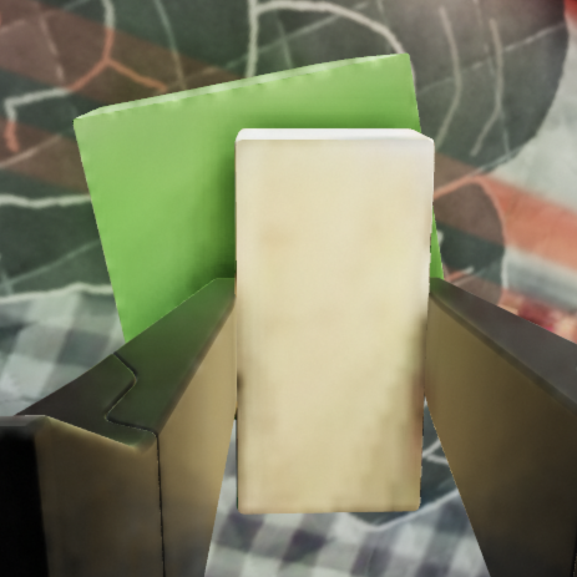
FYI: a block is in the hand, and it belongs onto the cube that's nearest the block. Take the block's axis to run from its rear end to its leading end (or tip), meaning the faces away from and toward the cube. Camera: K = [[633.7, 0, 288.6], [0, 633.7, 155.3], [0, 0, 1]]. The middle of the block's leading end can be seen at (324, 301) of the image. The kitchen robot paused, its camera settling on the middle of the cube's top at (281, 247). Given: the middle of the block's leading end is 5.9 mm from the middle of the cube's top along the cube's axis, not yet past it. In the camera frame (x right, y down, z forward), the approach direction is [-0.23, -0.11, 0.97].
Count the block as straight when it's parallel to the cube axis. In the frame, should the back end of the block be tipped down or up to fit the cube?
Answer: up

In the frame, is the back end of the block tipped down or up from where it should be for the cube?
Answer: down

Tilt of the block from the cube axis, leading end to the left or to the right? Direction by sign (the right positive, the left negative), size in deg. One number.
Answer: +11

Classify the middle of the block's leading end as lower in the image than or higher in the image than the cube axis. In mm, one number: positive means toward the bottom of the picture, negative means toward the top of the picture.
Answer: +8.6

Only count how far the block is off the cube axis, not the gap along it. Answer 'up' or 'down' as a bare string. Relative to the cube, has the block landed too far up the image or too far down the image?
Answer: down

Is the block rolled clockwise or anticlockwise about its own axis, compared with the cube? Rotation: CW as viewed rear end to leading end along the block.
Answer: Clockwise

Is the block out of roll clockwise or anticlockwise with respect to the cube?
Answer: Clockwise
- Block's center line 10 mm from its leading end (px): (329, 325)
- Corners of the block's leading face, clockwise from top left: (238, 127), (415, 128), (403, 460), (239, 462)
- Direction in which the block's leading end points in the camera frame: [-0.03, -0.15, 0.99]
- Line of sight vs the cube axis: 19°
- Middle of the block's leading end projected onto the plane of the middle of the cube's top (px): (315, 290)
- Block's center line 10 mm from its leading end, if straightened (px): (341, 322)
